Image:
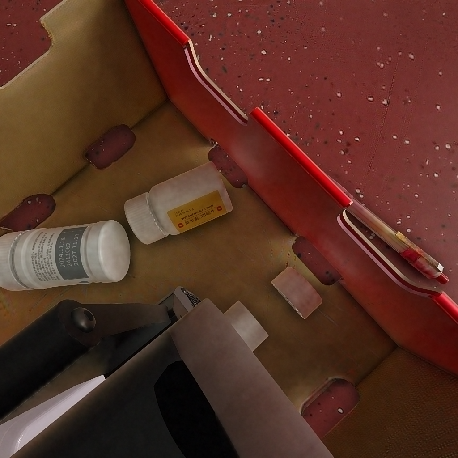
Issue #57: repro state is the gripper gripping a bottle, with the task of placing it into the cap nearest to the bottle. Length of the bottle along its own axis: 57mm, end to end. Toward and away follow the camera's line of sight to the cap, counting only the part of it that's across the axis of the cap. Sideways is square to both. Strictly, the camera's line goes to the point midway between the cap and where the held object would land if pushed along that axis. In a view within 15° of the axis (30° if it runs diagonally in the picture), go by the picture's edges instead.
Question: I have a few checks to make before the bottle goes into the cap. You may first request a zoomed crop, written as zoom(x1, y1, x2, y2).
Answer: zoom(210, 230, 340, 360)
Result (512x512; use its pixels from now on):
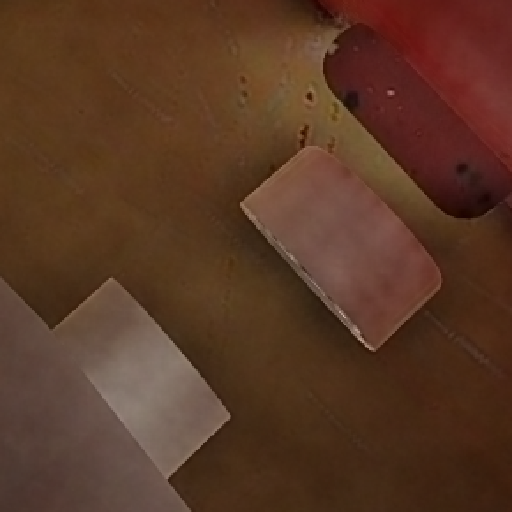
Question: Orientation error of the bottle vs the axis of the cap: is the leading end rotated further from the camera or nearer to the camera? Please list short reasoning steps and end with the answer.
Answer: Leading end at (168, 345)
10 mm back along its center line: (118, 392)
If it were straight, that would be at (118, 391)
The difference has a component of 1.9 px nearer to the camera
At about 1.16 px/mm, that's 1.9 / 1.16 = 1.6 mm
Its tail end leans asin(1.6 / 10) = 9° that way, so its leading end points further from the camera
So: Further
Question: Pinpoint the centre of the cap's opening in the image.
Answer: (304, 276)
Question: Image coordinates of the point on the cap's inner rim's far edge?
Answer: (301, 276)
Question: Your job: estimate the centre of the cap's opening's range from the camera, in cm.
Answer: 17.4 cm
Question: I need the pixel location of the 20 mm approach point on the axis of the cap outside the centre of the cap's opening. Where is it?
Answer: (211, 359)
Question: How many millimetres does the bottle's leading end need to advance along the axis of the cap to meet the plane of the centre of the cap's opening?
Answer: 22.4 mm
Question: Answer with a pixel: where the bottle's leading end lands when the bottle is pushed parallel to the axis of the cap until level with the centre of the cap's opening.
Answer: (280, 245)
